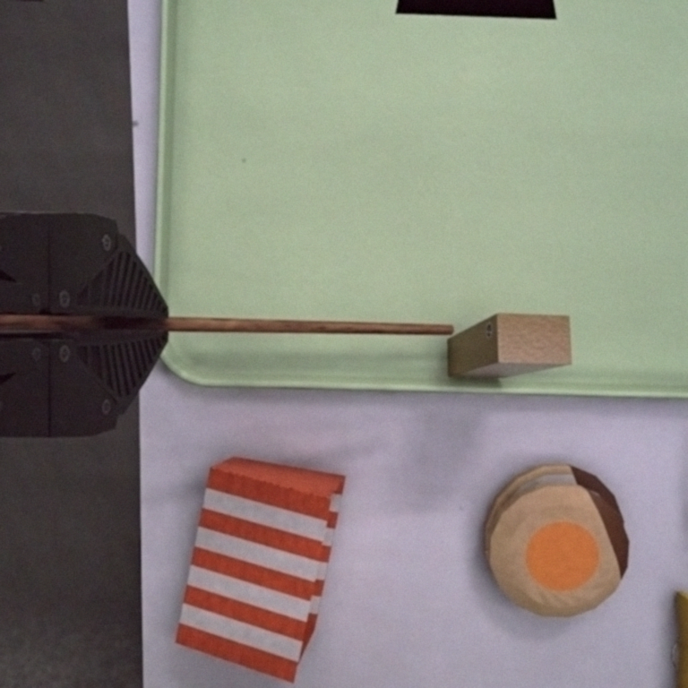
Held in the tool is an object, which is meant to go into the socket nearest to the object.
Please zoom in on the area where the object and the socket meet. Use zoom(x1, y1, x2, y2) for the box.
zoom(380, 270, 500, 390)
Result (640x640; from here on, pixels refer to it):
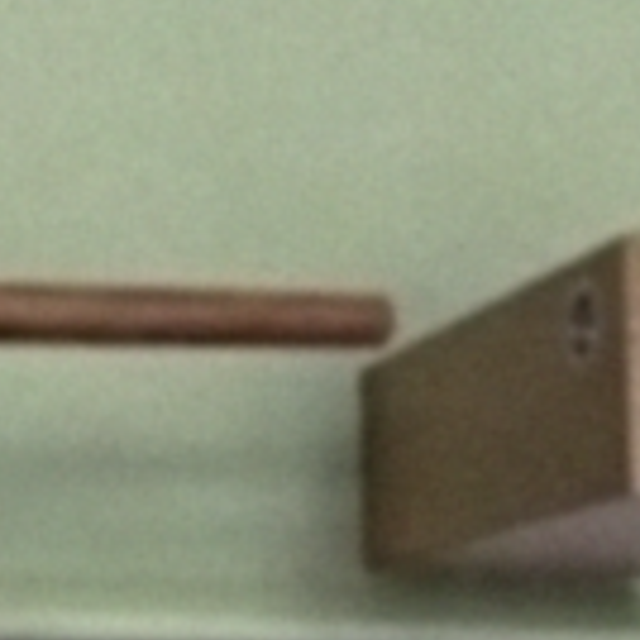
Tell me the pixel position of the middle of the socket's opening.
(581, 324)
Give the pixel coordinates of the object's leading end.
(385, 321)
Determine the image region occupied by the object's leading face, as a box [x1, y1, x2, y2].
[371, 292, 400, 350]
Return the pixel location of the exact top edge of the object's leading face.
(386, 292)
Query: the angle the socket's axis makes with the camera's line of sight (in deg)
68
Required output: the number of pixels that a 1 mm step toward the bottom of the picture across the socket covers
11.6
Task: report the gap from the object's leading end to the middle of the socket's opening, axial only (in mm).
15
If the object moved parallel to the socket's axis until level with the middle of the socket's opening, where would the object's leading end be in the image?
(546, 327)
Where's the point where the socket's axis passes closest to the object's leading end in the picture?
(415, 318)
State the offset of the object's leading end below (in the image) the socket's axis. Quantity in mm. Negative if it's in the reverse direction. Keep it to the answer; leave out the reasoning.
0
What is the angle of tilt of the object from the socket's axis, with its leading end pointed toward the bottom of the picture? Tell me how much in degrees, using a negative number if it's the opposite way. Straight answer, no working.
-1
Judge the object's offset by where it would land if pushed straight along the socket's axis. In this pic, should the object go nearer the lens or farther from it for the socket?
Nearer
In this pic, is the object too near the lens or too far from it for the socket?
Too far
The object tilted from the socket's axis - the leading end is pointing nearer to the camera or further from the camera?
further
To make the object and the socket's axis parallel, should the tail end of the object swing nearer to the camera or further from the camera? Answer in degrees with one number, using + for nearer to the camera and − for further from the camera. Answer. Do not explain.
-11
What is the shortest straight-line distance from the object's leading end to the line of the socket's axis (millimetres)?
8
